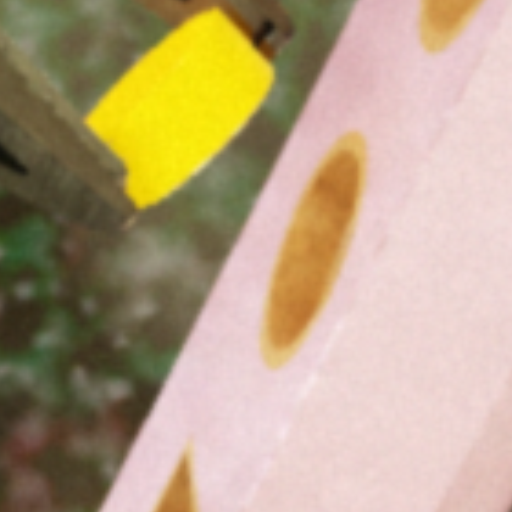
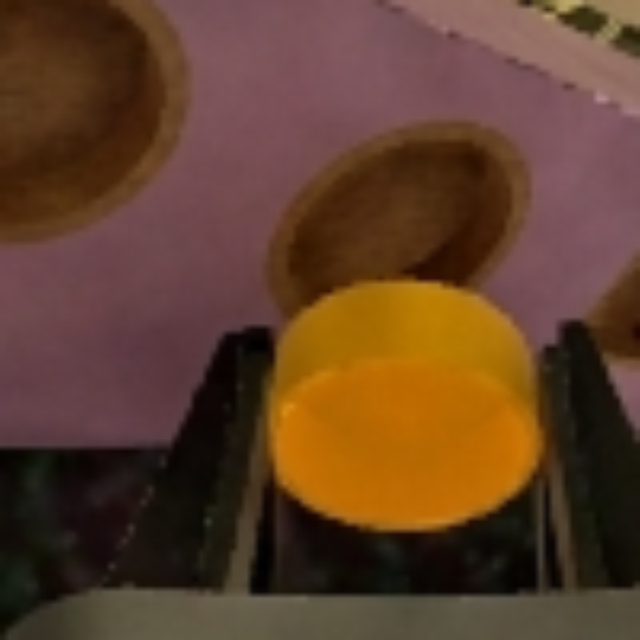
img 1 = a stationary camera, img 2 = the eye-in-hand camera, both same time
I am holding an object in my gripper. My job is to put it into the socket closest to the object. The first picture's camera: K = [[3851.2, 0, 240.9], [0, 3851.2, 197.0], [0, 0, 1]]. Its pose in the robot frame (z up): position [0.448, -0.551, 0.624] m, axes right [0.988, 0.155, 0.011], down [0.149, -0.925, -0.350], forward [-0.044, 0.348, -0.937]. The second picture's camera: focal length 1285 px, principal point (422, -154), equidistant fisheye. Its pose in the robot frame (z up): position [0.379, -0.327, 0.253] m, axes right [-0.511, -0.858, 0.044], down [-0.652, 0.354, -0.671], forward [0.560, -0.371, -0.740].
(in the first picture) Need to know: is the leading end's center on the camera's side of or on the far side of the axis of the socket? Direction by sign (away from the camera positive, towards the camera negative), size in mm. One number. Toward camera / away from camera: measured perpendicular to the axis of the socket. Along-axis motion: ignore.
1
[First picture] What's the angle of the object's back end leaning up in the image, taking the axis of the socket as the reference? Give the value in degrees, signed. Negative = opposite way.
25
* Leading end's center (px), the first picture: (204, 142)
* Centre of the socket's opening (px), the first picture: (312, 249)
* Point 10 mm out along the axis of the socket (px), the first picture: (249, 225)
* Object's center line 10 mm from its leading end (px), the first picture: (156, 92)
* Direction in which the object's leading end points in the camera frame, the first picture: [0.68, 0.71, 0.19]
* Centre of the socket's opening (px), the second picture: (403, 236)
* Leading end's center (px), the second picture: (403, 366)
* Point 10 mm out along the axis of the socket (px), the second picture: (437, 289)
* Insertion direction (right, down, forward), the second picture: [-0.42, -0.42, 0.81]
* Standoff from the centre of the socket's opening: 20 mm
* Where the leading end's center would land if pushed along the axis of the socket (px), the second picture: (336, 252)
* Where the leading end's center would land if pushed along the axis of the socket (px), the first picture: (332, 190)
